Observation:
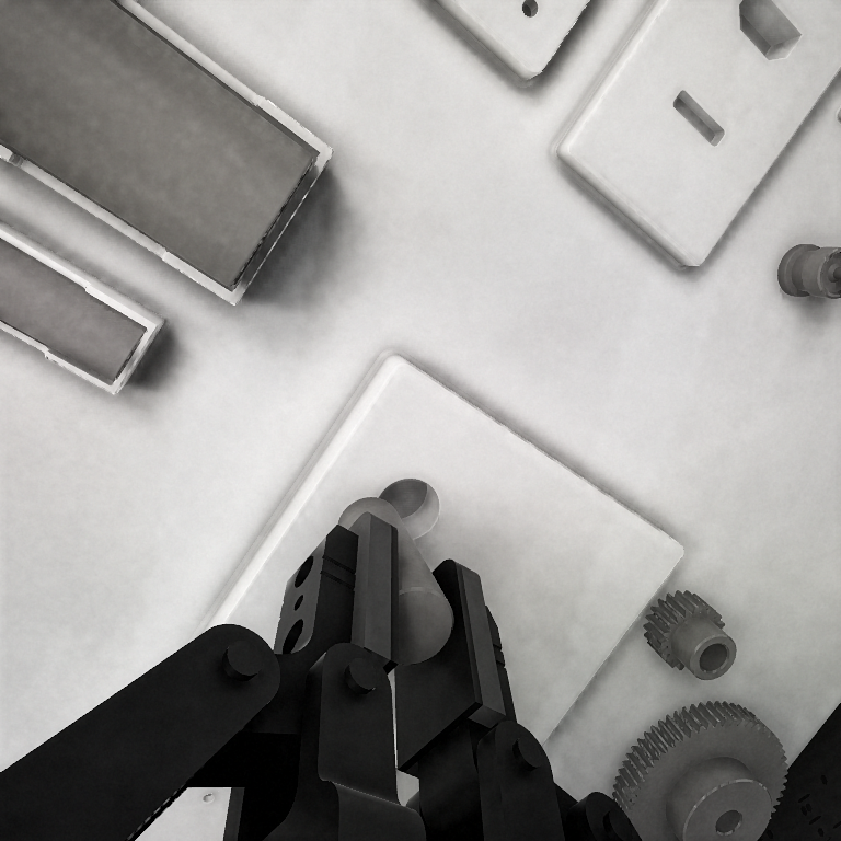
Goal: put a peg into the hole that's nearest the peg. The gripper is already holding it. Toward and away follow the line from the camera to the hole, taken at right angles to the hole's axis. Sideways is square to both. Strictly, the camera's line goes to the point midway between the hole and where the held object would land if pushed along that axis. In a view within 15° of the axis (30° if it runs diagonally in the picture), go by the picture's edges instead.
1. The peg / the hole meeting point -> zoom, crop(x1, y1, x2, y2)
crop(230, 430, 510, 710)
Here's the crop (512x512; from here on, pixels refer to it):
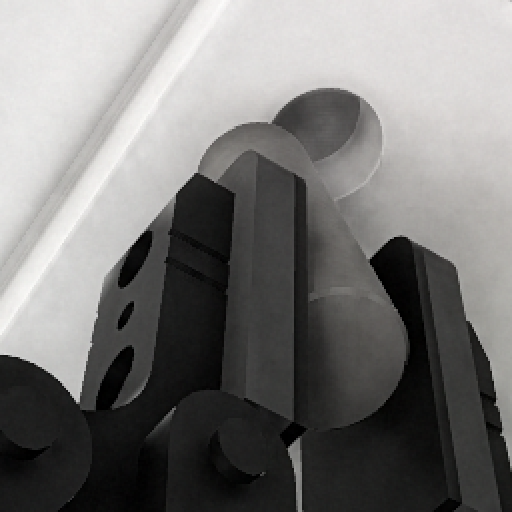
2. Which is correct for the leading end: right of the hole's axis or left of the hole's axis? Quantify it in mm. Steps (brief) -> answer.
Leading end at (253, 176), hole at (324, 145)
Gap along the axis ≈ 0.5 mm
Pushed straight in, it lands at (253, 174)
Its miss has a component of 77.5 px left
Scale that way ≈ 7.18 px/mm
Offset = 77.5 / 7.18 = 10.8 mm
So: left, 10.8 mm
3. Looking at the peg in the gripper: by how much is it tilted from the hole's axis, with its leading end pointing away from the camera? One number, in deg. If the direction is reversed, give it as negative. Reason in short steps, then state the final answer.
Leading end at (253, 176)
30 mm back along its center line: (296, 275)
If it were straight, that would be at (294, 282)
The difference has a component of 5.0 px towards the camera
At about 7.56 px/mm, that's 5.0 / 7.56 = 0.7 mm
Its back end leans asin(0.7 / 30) = 1° that way, so its leading end points away from the camera
So: 1
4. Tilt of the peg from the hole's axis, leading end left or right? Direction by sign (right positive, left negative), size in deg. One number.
-1
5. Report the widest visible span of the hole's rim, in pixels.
120 px
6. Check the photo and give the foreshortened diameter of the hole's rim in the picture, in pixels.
108 px
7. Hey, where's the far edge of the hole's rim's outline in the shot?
(346, 194)
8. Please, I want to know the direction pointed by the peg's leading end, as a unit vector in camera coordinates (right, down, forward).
[-0.24, -0.23, 0.94]
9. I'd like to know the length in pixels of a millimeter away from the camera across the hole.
6.5
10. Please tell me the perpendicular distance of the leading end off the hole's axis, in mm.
10.8 mm
